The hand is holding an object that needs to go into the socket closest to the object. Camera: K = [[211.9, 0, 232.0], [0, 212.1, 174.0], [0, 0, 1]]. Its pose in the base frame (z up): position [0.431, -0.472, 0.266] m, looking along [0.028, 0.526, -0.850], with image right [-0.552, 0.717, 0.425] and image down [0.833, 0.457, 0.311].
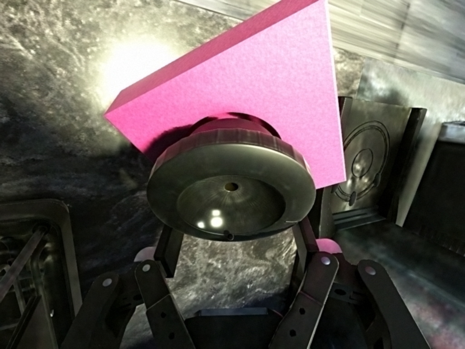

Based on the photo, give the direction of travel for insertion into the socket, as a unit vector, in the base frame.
[-0.57, 0.00, -0.82]

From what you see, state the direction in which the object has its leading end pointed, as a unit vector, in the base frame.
[-0.60, 0.00, -0.80]
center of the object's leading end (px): (231, 157)
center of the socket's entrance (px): (230, 159)
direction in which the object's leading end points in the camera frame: [-0.01, -0.75, 0.67]
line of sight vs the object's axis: 43.8 degrees
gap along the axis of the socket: 1 mm
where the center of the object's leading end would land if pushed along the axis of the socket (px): (231, 156)
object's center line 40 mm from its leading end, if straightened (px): (233, 206)
